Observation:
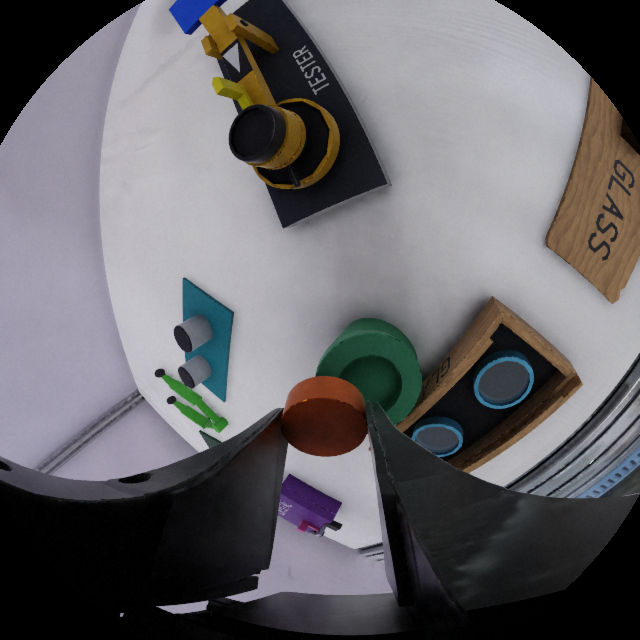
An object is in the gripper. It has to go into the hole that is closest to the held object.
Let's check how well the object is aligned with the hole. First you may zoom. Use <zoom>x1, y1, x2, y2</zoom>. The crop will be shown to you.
<zoom>230, 250, 500, 520</zoom>
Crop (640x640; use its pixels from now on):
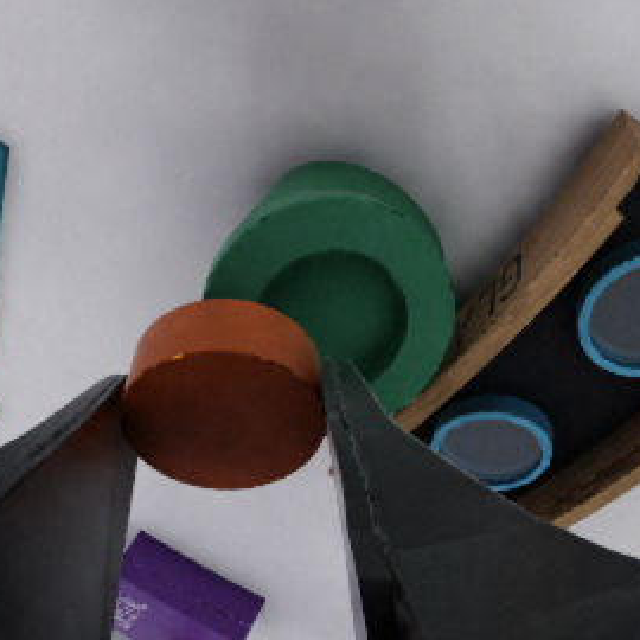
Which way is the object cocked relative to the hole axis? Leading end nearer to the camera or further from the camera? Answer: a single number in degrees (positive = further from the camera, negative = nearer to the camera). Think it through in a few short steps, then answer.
Leading end at (226, 373)
10 mm back along its center line: (223, 409)
If it were straight, that would be at (224, 398)
The difference has a component of 12.5 px further from the camera
At about 4.84 px/mm, that's 12.5 / 4.84 = 2.6 mm
Its rear end leans asin(2.6 / 10) = 15° that way, so its leading end points nearer to the camera
=> -15
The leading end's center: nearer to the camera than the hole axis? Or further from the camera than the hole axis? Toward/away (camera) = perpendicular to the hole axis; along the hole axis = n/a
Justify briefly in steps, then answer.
Leading end at (226, 373), hole at (331, 326)
Gap along the axis ≈ 27.3 mm
Pushed straight in, it lands at (228, 323)
Its miss has a component of 21.8 px nearer to the camera
Scale that way ≈ 3.89 px/mm
Offset = 21.8 / 3.89 = 5.6 mm
=> Nearer
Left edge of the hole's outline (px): (253, 341)
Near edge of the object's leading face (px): (205, 298)
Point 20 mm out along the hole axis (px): (345, 361)
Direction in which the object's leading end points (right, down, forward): [0.07, -0.37, 0.93]
